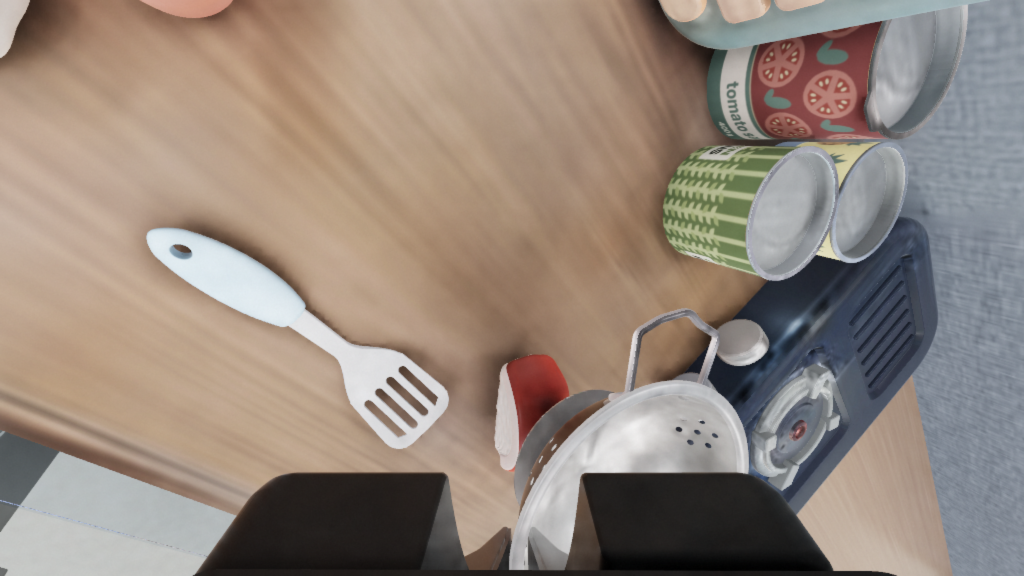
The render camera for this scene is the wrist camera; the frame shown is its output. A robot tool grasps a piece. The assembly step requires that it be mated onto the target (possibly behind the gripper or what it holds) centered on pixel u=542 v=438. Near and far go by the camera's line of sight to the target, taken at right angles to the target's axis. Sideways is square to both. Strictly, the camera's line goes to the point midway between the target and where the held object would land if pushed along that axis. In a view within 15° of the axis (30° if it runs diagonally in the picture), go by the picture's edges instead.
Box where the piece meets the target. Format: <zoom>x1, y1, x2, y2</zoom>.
<zoom>490, 340, 690, 540</zoom>
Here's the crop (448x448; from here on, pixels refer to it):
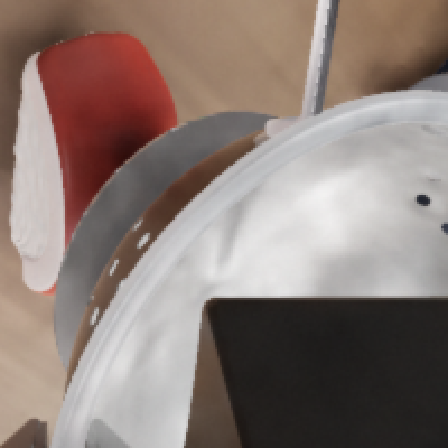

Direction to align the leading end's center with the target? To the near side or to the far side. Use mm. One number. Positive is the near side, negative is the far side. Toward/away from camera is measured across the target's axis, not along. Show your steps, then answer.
Leading end at (201, 265), target at (118, 220)
Gap along the axis ≈ 22.9 mm
Pushed straight on, it lands at (137, 193)
Its miss has a component of 7.0 px to the near side
Scale that way ≈ 3.51 px/mm
Offset = 7.0 / 3.51 = 2.0 mm
So: -2.0

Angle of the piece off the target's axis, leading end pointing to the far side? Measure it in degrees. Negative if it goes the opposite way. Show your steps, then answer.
If it were straight, the piece would be seen about 52° from end-on
It's seen about 47° from end-on
Its rear end leans 52 - 47 = 5° to the near side, so its leading end points to the far side
So: 5
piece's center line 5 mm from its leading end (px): (217, 281)
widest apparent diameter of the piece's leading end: 339 px
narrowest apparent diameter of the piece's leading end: 241 px
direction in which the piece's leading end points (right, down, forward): [-0.42, -0.20, 0.88]
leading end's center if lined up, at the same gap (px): (180, 296)
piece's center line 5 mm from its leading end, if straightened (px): (217, 283)
